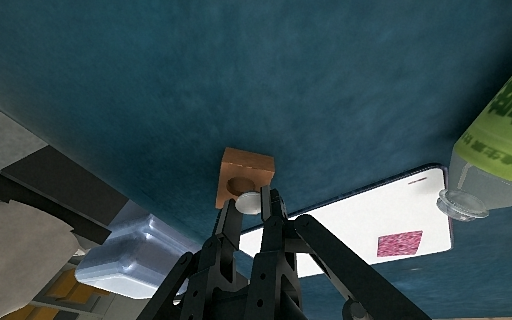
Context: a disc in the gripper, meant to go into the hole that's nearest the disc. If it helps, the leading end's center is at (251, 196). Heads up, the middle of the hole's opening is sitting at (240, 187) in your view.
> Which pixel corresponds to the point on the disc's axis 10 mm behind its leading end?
(251, 206)
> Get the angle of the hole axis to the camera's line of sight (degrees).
48
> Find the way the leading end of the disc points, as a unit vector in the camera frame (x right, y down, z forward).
[-0.08, -0.64, 0.76]
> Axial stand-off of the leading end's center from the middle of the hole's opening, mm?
15.0 mm
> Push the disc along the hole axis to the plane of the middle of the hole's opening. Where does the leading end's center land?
(252, 184)
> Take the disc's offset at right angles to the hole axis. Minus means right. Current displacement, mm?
-10.8 mm
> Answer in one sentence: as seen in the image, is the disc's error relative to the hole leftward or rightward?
Its error is rightward.
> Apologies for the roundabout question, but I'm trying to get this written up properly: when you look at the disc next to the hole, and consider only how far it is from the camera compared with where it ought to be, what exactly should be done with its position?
Move it farther from the camera
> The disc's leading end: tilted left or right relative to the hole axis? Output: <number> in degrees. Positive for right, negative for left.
-7
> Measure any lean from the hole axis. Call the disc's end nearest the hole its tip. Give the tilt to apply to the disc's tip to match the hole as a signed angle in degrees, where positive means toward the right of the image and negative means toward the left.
+7°
